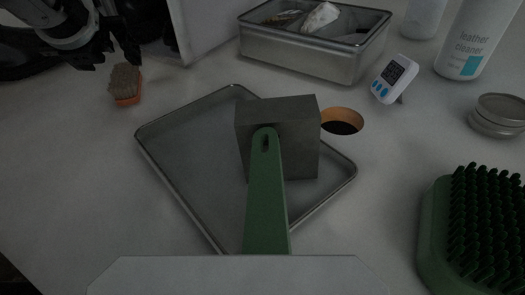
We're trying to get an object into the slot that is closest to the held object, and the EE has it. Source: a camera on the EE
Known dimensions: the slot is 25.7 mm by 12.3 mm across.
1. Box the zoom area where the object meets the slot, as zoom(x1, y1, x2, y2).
zoom(170, 70, 310, 210)
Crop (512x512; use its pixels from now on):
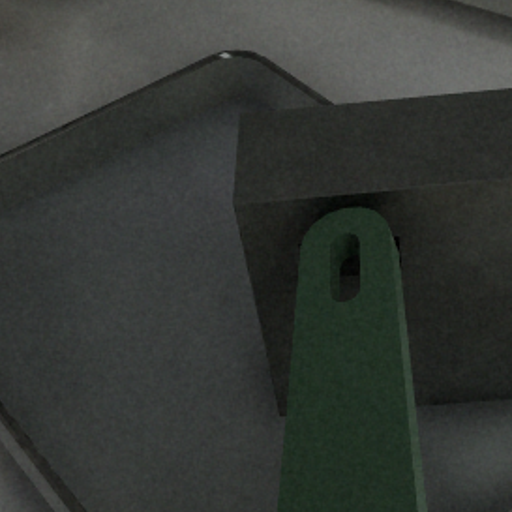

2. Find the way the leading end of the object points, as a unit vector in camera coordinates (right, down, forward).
[0.00, -0.76, 0.65]

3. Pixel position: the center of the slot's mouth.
[348, 258]

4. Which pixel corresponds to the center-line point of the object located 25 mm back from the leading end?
[349, 301]

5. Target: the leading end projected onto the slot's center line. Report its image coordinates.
[348, 264]

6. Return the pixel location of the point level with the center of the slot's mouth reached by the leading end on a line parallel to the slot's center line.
[349, 212]

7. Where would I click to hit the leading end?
[349, 219]

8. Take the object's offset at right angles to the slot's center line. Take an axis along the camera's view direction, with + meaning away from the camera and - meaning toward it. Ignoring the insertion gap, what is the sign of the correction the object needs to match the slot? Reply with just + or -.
+

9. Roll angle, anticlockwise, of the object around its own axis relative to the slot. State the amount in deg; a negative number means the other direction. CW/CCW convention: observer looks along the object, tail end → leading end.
11

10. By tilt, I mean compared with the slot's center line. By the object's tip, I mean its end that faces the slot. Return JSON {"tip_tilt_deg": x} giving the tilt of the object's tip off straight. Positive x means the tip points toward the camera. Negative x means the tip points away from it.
{"tip_tilt_deg": 5}

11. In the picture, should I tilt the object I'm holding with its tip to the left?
Yes

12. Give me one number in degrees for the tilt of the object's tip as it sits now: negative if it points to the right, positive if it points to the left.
-2°

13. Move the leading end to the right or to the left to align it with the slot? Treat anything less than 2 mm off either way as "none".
none

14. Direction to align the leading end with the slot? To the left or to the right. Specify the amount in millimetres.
Left, 1 mm
